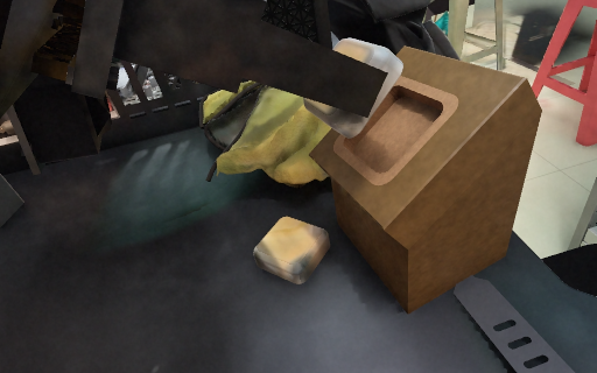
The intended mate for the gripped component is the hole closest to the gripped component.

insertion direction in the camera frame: [0.65, 0.49, 0.58]
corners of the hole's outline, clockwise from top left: x=393, y=82, x=449, y=105, x=382, y=178, x=339, y=143
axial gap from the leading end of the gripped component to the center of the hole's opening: 21.8 mm
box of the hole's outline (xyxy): [339, 82, 449, 178]
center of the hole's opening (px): x=388, y=126
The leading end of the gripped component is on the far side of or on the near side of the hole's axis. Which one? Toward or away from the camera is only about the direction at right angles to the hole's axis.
far side
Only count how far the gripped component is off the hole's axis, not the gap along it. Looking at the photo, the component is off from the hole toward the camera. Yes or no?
No
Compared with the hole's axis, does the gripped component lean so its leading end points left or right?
right
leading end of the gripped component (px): x=358, y=93
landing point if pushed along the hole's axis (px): x=386, y=125
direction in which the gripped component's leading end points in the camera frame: [0.75, 0.38, 0.55]
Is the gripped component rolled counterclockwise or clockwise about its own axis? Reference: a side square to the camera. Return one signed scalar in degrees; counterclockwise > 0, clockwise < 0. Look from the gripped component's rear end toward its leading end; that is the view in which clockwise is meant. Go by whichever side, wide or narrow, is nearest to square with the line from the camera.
5.6
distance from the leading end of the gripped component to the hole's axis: 1.6 mm
